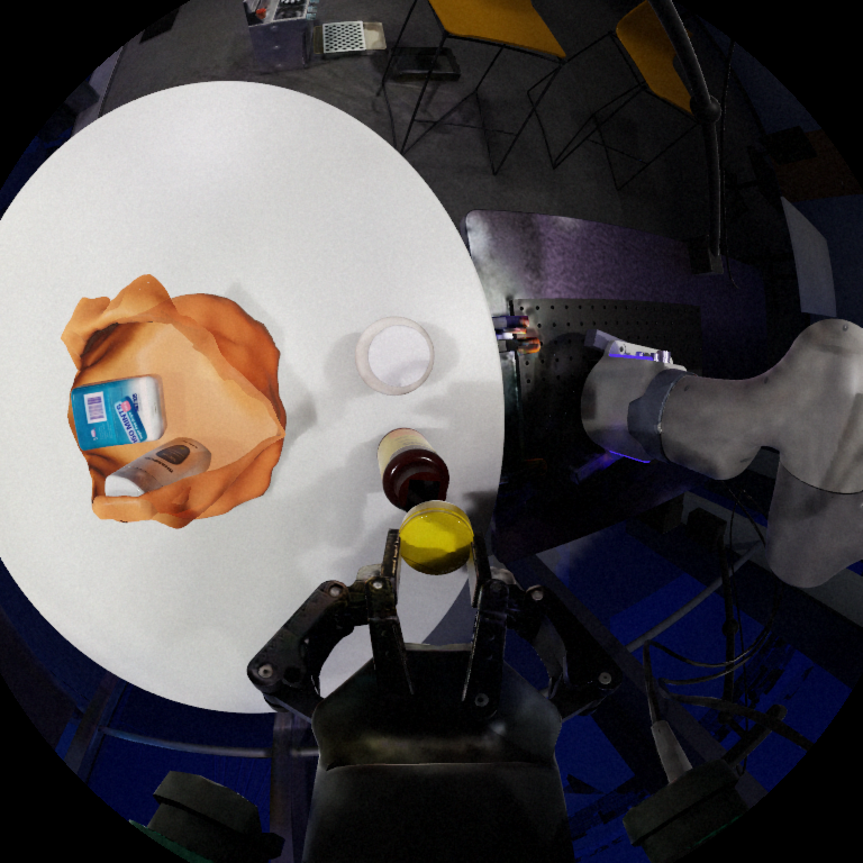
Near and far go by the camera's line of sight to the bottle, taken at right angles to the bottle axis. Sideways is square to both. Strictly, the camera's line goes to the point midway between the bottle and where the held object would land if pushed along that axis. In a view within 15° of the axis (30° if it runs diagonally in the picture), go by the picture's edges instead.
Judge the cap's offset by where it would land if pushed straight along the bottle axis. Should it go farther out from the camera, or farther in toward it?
Farther in toward the camera, 5 mm.
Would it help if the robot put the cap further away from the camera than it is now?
No
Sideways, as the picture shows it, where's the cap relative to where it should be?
Too far left
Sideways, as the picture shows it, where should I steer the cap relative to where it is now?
Further right
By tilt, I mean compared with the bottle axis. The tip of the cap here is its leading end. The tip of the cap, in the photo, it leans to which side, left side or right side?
right
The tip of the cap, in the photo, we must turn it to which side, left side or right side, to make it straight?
left
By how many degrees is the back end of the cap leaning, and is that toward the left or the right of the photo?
13.0°, toward the left.
